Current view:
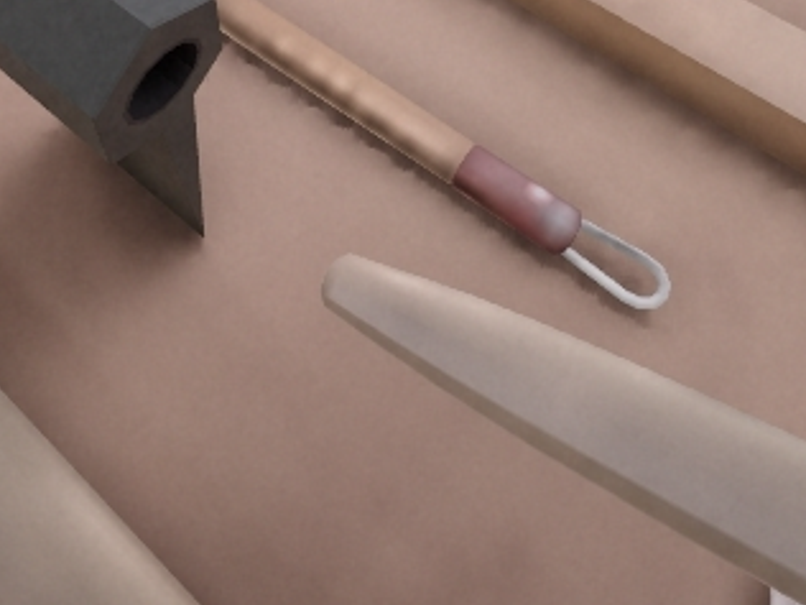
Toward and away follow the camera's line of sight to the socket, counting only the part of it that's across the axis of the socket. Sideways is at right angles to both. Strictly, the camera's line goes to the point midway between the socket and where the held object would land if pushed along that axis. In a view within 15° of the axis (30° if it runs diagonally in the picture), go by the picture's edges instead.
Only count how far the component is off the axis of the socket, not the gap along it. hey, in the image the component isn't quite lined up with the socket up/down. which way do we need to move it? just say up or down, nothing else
up

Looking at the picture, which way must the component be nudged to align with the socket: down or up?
Up

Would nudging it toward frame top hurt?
No

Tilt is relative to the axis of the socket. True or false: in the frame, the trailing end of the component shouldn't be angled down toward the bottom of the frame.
False

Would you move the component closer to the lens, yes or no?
No

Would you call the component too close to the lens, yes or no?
Yes

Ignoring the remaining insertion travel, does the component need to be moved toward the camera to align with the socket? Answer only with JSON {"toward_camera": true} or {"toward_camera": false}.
{"toward_camera": false}
